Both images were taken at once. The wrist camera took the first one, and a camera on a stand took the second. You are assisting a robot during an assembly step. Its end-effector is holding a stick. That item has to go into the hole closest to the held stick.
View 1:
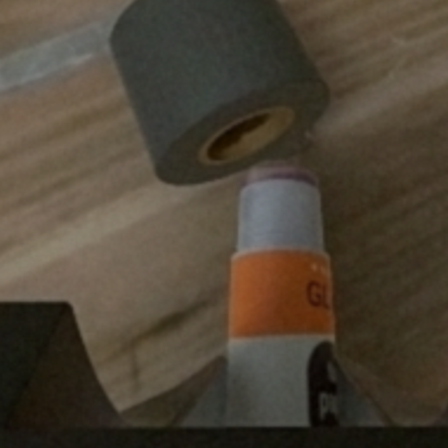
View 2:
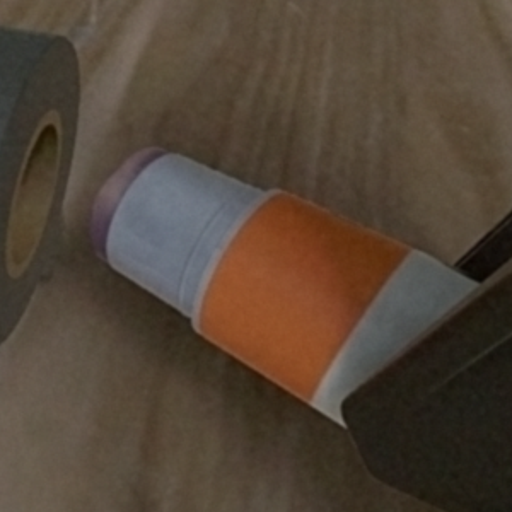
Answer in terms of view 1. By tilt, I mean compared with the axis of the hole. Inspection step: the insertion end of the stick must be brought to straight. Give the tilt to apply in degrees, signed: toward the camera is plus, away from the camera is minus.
9°

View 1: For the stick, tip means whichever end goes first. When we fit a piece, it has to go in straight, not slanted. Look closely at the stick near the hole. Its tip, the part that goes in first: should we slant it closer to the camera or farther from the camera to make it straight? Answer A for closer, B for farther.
A

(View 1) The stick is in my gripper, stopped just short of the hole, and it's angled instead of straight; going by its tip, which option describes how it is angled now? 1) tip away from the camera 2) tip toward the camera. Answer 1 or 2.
1

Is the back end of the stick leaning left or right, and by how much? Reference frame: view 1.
Left, 24°

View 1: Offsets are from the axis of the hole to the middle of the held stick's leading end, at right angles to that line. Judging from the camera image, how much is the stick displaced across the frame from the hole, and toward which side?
4 mm toward the right

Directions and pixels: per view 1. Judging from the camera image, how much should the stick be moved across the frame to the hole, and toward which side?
4 mm toward the left

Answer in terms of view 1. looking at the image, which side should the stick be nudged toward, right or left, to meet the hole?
left
